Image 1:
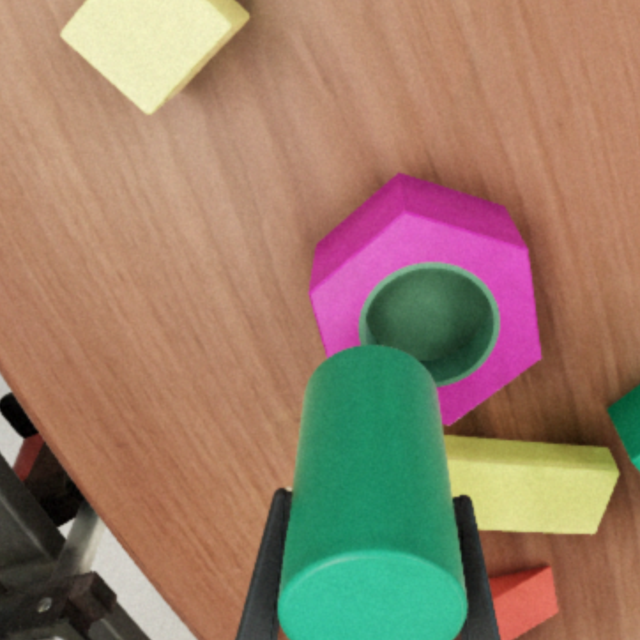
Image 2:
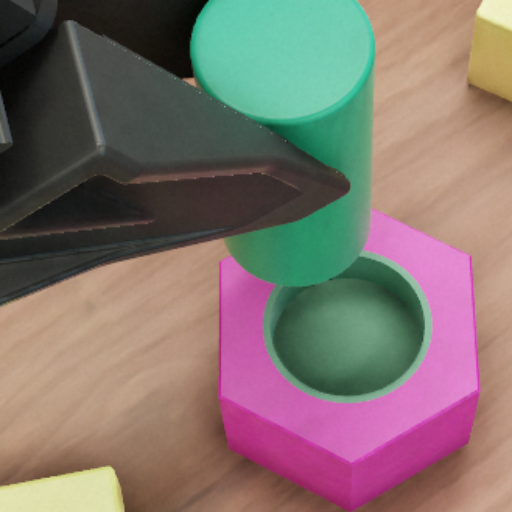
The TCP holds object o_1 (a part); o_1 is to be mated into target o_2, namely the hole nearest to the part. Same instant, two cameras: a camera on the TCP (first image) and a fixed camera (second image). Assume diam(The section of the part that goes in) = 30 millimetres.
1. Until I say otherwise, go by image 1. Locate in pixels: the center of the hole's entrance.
(429, 327)
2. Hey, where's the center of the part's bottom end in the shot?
(370, 401)
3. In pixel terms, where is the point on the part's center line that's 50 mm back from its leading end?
(373, 566)
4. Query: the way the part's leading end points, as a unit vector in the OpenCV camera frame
[-0.02, -0.47, 0.88]
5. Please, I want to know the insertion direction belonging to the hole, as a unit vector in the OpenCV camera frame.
[-0.03, -0.48, 0.87]
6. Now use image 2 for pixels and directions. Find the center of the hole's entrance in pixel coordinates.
(347, 324)
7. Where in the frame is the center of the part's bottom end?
(295, 220)
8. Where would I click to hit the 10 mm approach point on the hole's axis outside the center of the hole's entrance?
(347, 304)
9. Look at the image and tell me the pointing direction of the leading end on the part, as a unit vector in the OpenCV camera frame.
[0.00, 0.39, 0.92]
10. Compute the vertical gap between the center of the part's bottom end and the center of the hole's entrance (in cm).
2.35 cm
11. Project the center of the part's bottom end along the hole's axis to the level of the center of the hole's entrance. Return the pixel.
(298, 272)
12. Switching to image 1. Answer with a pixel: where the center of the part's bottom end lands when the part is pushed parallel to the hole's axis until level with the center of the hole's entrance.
(369, 348)
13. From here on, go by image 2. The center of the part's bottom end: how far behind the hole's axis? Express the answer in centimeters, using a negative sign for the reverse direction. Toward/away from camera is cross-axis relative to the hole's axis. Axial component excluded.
1.23
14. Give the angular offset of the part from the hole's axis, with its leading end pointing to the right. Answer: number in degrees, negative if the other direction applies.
-1
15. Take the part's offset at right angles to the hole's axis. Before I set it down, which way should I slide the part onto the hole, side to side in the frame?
Right
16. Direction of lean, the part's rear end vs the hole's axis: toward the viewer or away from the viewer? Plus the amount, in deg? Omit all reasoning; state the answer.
0°
